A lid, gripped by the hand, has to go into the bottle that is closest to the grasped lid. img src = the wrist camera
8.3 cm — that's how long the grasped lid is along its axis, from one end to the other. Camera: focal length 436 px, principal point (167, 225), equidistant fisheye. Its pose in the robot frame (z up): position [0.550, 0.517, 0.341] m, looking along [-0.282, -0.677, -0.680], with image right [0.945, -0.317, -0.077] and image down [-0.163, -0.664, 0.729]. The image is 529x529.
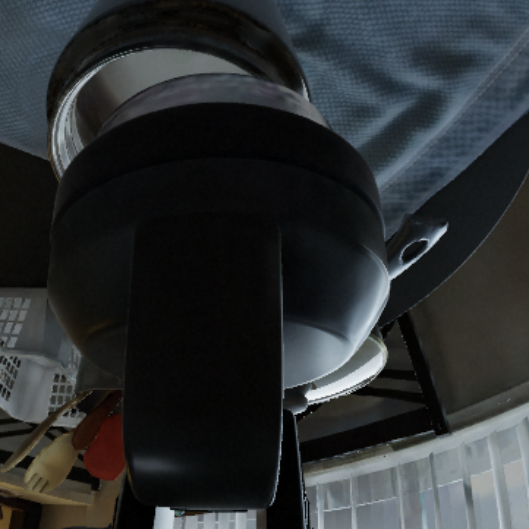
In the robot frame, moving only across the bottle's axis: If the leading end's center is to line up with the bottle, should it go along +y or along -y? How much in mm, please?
2.6 mm +y
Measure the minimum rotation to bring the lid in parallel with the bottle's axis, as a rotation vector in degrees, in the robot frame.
[-7, 1, 0]
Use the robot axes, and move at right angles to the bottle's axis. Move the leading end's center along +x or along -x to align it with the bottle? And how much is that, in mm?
12.0 mm -x
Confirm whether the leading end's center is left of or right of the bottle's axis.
right
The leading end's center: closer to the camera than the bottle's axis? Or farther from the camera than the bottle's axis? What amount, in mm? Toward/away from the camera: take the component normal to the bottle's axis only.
1.3 mm closer
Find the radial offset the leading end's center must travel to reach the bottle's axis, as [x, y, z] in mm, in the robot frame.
[-12.0, 2.6, 0.0]
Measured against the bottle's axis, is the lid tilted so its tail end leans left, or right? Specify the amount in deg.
1° right
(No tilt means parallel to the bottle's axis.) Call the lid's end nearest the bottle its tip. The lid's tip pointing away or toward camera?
toward
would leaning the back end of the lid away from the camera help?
no
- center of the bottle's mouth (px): (172, 163)
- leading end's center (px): (216, 176)
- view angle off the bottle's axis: 39°
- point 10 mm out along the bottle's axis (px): (170, 187)
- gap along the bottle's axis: 6.0 mm
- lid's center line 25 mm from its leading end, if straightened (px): (216, 246)
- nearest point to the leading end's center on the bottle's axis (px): (171, 177)
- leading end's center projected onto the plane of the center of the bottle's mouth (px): (216, 162)
